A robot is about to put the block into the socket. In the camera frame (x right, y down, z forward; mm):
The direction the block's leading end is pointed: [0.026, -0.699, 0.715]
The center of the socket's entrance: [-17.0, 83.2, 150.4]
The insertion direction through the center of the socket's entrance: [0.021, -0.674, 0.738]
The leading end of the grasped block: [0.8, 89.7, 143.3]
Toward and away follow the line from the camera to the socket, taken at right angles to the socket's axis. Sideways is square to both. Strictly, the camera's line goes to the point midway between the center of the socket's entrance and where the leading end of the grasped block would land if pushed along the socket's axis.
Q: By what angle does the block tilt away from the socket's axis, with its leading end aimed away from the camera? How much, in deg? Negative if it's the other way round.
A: -2
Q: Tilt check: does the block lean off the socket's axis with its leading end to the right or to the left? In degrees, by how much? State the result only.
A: 0°
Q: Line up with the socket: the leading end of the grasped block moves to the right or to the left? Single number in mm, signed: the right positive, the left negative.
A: -17.9
